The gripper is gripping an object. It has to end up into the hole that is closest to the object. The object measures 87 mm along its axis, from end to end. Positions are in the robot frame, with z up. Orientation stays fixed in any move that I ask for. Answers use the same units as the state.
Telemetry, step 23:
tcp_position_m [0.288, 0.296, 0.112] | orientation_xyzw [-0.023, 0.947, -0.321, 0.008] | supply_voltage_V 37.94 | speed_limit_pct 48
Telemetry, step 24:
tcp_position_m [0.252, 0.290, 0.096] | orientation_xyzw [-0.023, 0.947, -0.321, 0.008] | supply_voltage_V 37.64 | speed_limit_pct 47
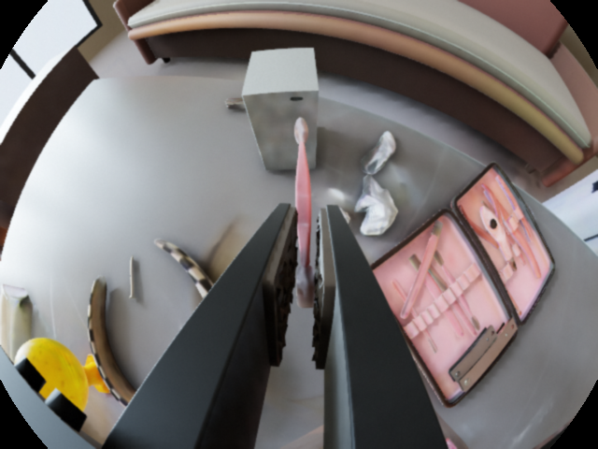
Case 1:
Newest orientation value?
[-0.023, 0.947, -0.321, 0.008]
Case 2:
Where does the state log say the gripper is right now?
[0.252, 0.290, 0.096]
